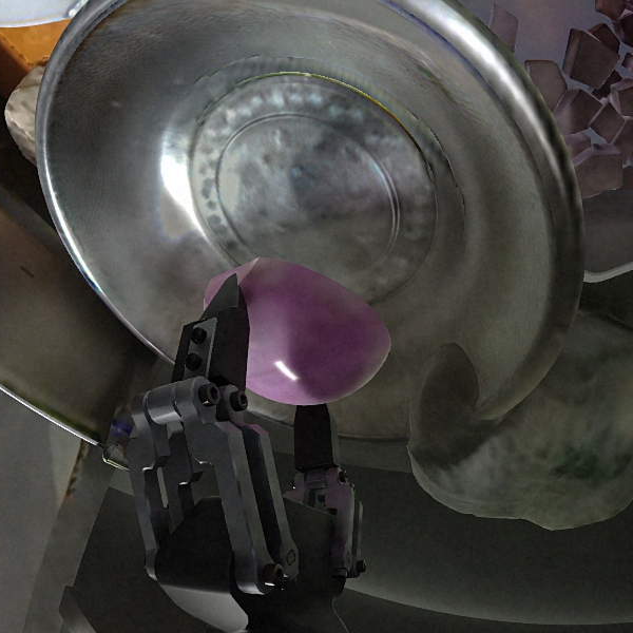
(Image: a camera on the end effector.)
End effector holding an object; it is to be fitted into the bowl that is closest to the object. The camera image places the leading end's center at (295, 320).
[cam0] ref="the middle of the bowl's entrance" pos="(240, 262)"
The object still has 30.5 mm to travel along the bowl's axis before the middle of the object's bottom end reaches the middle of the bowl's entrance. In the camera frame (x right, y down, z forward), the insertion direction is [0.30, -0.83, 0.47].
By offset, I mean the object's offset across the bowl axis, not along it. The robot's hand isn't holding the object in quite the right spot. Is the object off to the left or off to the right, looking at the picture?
It's off to the right.
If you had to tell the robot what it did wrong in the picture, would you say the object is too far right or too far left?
I'd say it's too far right.
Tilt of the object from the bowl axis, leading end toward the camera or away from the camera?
Toward
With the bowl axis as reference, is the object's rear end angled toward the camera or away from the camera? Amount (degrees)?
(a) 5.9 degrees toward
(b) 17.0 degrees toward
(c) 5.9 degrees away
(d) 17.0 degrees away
c
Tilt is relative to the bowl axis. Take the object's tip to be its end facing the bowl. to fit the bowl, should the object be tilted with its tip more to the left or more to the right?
left
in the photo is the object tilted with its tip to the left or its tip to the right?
right
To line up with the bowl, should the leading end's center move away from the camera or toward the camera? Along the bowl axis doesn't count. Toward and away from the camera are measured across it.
Away
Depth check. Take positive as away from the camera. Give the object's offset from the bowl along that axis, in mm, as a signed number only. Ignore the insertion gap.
-17.1
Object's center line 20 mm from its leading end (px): (277, 355)
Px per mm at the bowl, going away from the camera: 1.1
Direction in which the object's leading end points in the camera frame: [0.42, -0.82, 0.39]
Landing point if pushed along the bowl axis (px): (312, 274)
